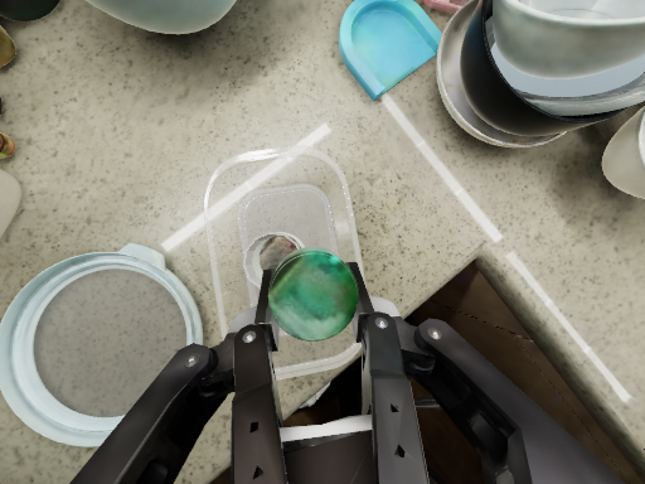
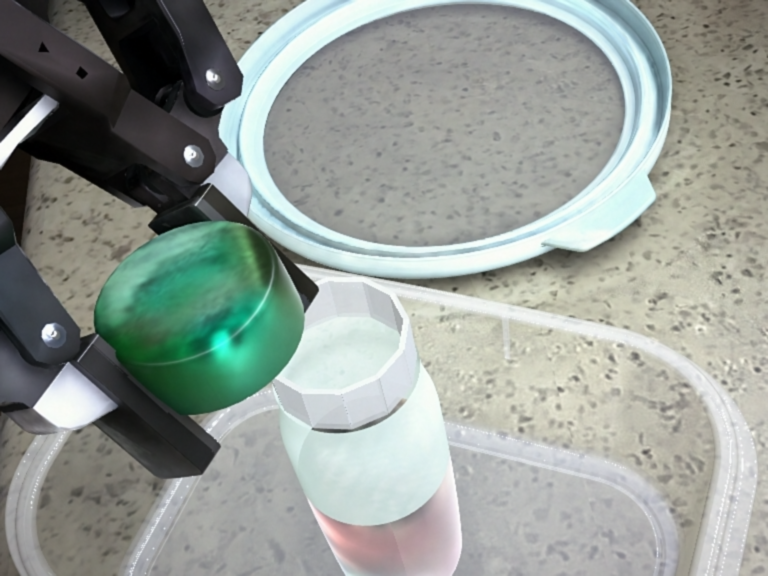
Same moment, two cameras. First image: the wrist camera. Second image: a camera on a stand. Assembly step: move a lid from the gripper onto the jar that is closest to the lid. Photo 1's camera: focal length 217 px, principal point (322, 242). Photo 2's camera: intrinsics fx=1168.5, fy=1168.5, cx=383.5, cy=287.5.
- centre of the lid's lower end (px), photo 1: (312, 286)
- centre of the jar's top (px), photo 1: (273, 261)
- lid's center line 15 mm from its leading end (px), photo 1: (314, 295)
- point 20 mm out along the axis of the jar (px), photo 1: (266, 263)
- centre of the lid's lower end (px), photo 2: (214, 339)
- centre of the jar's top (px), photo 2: (334, 333)
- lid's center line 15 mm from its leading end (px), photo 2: (188, 294)
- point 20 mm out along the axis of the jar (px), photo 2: (317, 278)
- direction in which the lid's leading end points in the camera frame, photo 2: [0.27, 0.66, 0.70]
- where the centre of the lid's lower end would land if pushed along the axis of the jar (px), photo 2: (236, 390)
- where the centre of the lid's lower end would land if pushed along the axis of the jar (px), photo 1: (312, 281)

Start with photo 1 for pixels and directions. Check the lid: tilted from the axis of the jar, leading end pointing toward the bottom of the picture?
no

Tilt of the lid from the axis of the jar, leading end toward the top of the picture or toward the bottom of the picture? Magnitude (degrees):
up, 7°

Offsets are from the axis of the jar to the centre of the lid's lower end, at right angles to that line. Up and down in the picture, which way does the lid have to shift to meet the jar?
Up

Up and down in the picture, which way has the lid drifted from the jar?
Down

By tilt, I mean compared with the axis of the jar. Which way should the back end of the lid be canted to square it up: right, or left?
It should be canted left.

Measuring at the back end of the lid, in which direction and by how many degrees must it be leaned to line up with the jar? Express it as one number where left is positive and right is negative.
+2°

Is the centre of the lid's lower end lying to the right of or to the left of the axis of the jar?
right
